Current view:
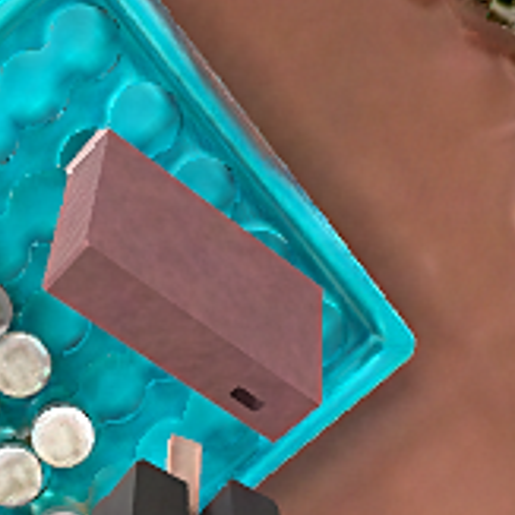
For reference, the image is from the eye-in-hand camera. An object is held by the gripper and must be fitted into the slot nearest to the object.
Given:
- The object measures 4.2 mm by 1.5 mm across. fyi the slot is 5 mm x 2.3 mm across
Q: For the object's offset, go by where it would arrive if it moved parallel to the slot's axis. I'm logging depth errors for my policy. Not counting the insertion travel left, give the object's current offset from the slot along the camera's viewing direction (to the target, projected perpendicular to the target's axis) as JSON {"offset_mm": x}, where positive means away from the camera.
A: {"offset_mm": -5.1}

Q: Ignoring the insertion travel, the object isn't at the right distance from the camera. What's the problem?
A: It's too close to the camera.

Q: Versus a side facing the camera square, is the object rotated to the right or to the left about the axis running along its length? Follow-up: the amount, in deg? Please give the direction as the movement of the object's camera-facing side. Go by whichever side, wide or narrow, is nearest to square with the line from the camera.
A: Unclear from this view: somewhere between 9° right and 41° right. I'd look again from closer, or from another side.

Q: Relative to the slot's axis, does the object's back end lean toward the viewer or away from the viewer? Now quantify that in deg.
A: toward, 2°

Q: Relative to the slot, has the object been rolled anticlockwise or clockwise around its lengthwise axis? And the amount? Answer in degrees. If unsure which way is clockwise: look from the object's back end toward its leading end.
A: Unclear from this view: somewhere between 3° anticlockwise and 36° anticlockwise. A closer look or another angle would help.

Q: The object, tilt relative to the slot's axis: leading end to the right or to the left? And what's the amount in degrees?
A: left, 2°

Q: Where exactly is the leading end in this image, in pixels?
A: (185, 442)

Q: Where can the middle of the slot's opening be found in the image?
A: (247, 399)

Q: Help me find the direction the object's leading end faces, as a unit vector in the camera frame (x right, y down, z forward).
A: [0.04, -0.72, 0.70]

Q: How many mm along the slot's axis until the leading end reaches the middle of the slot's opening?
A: 15.2 mm

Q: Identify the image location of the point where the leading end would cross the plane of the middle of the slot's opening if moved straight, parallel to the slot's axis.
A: (193, 366)

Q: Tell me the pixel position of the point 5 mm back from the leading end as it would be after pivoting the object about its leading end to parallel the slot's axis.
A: (182, 469)
